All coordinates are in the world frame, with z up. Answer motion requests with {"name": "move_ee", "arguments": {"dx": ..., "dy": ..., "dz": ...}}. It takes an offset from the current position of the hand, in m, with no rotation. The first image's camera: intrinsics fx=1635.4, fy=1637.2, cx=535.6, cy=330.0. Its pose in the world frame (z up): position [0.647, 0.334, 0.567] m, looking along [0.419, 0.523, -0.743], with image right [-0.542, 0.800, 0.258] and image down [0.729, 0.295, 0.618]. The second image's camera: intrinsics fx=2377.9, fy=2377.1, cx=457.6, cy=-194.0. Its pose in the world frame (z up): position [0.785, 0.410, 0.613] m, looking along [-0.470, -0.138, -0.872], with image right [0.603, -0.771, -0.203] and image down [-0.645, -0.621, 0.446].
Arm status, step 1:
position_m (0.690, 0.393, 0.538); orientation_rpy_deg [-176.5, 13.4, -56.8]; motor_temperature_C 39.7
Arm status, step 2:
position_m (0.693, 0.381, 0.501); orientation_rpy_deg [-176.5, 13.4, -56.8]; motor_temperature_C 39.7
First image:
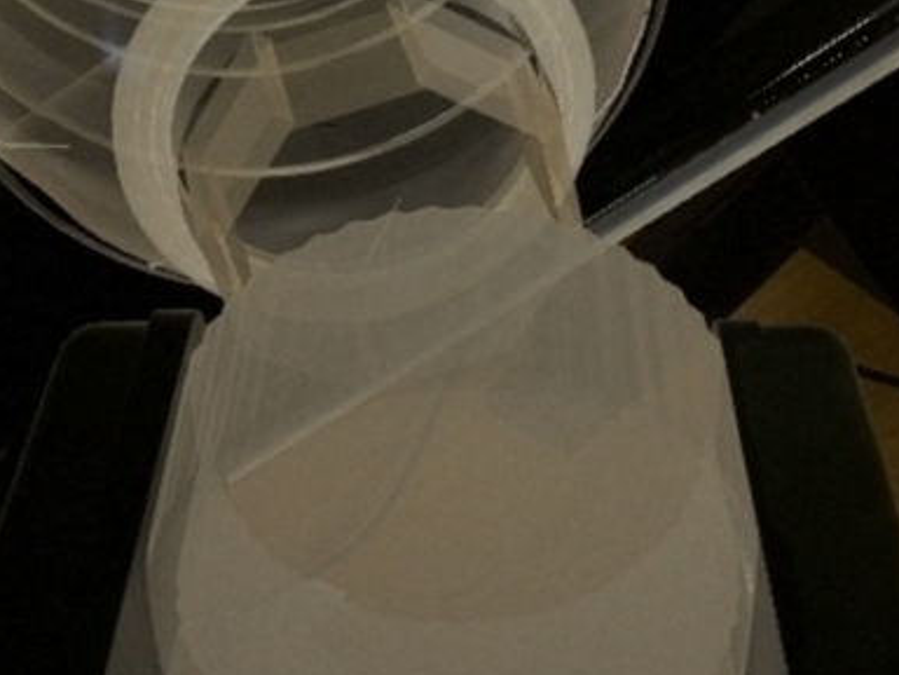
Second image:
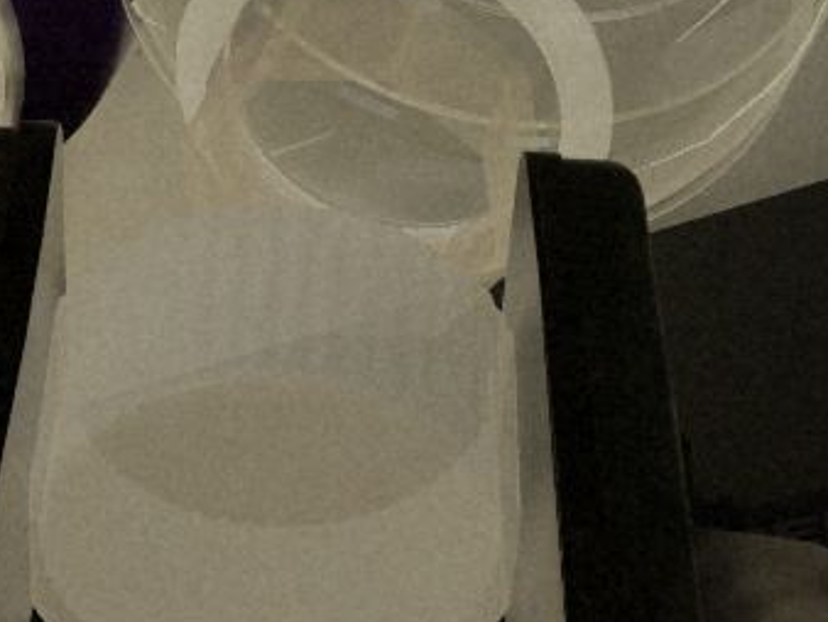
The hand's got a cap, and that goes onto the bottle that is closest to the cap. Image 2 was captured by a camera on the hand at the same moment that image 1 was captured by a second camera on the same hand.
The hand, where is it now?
(0.693, 0.381, 0.501)

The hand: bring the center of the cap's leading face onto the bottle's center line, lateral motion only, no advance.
{"name": "move_ee", "arguments": {"dx": 0.000, "dy": 0.000, "dz": 0.000}}

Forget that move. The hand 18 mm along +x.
{"name": "move_ee", "arguments": {"dx": 0.018, "dy": 0.000, "dz": 0.000}}

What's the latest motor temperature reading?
39.7 C
